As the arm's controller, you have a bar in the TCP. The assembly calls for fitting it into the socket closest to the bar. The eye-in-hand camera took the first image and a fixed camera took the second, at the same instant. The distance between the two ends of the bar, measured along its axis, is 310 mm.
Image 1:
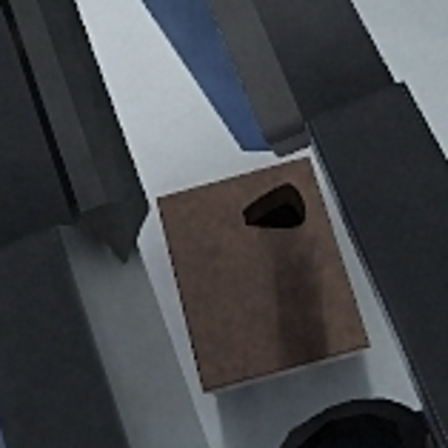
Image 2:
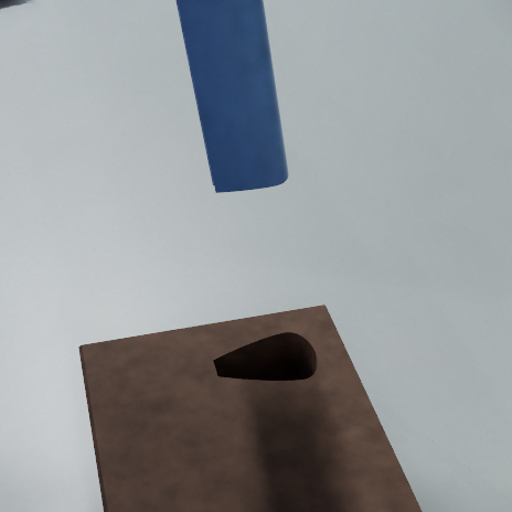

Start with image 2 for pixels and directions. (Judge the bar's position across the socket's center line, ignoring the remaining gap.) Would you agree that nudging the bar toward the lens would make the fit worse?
No

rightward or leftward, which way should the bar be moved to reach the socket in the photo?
rightward

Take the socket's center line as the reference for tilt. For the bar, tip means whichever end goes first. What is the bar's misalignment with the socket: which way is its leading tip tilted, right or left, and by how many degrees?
Right, 6.3 degrees

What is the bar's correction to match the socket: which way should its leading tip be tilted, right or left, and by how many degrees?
Left, 6.3 degrees
